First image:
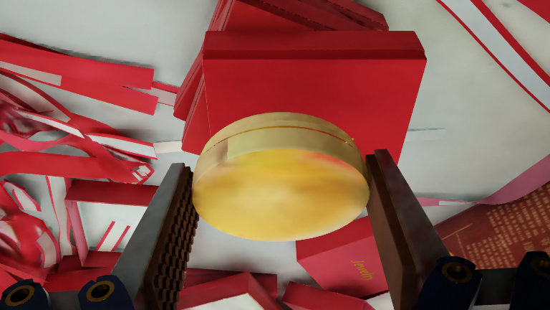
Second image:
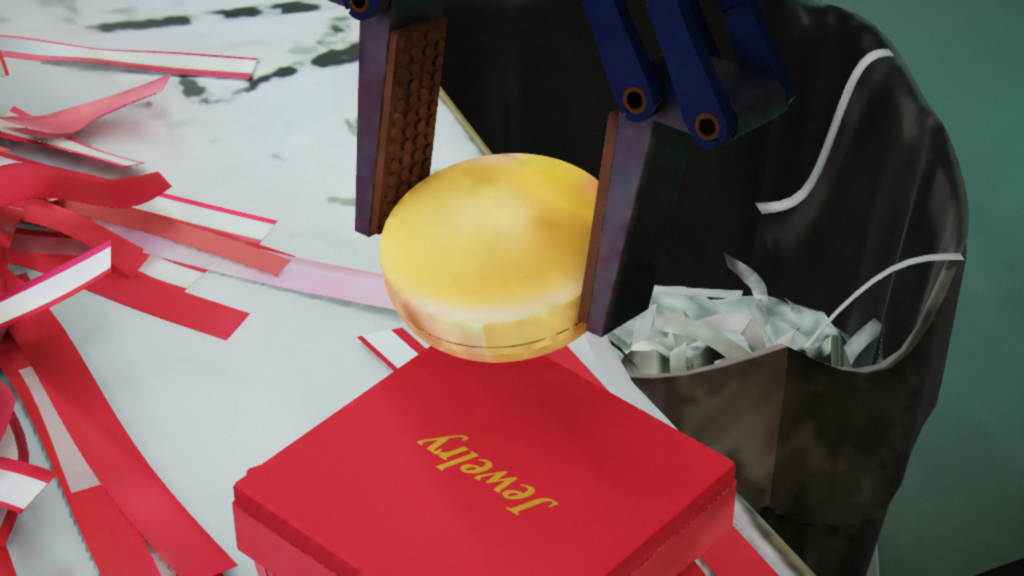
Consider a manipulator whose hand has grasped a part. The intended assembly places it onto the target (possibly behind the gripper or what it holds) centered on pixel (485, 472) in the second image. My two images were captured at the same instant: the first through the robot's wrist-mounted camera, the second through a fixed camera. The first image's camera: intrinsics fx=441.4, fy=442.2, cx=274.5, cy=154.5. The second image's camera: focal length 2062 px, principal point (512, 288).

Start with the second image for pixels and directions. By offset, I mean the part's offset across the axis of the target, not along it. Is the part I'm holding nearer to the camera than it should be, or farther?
It's farther than it should be.
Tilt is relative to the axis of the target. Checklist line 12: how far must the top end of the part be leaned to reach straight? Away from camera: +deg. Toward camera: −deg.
7°
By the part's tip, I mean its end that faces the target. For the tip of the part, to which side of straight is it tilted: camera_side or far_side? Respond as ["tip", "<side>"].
["tip", "far_side"]
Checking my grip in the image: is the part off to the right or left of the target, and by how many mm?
Right, 6 mm
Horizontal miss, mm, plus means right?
6 mm
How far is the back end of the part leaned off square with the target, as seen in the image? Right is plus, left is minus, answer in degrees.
-6°
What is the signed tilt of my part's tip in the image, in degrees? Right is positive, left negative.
6°
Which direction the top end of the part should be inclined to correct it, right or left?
It should be inclined to the right.
